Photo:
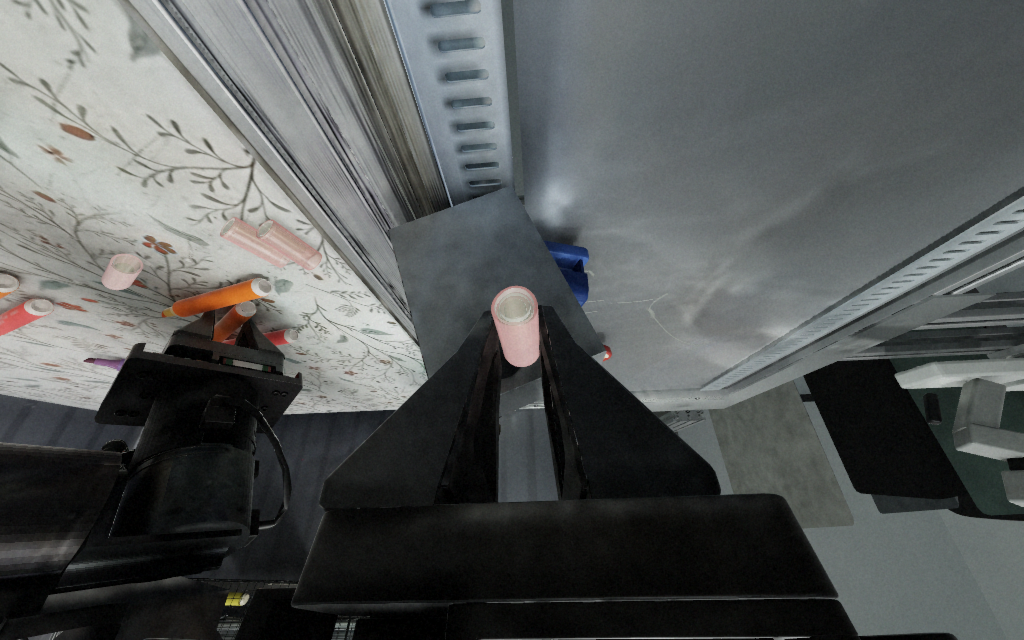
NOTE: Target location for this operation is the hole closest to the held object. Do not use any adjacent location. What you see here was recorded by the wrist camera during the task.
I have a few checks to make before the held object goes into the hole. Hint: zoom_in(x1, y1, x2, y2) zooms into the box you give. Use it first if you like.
zoom_in(450, 290, 600, 440)
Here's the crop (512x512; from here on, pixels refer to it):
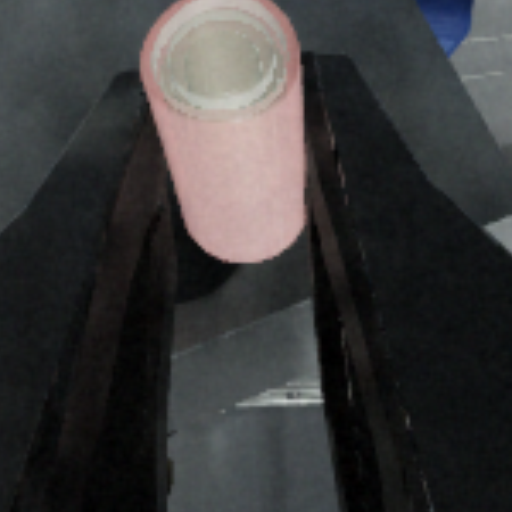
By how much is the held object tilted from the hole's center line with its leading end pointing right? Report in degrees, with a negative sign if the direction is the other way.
-1
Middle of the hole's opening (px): (174,231)
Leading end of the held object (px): (245,203)
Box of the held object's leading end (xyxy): [182, 147, 308, 263]
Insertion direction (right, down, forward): [0.10, 0.45, 0.89]
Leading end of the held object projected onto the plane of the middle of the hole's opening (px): (248,221)
